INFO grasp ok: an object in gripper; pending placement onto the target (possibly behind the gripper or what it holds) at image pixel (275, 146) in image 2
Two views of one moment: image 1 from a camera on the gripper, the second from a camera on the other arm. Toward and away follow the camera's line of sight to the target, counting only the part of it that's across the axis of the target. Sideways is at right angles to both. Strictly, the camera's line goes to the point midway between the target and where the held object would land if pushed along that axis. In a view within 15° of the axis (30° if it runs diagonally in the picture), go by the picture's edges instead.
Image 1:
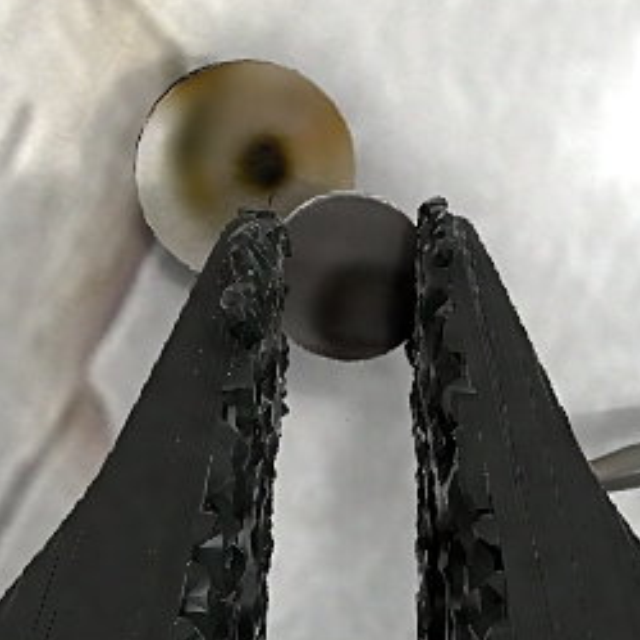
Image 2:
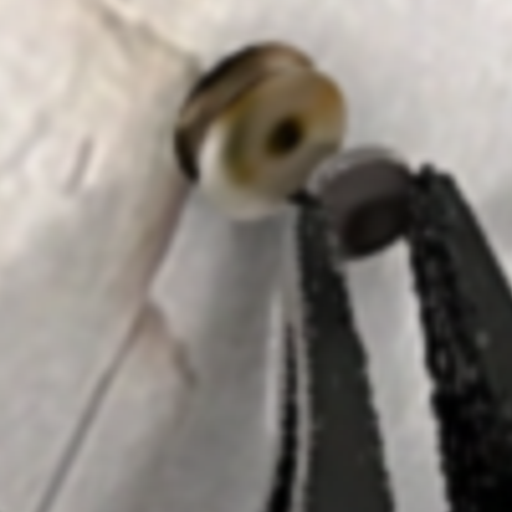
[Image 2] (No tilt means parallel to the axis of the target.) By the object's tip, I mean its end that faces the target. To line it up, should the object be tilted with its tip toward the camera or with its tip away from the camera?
Tilt it 8° with its tip toward the camera.

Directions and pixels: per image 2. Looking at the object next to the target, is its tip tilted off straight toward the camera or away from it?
Its tip is tilted off away from the camera.

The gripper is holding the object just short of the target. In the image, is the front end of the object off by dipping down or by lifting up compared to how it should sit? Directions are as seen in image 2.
up

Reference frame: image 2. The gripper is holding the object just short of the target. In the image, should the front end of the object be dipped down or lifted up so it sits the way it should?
down

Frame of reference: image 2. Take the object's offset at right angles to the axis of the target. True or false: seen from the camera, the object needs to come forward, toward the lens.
True
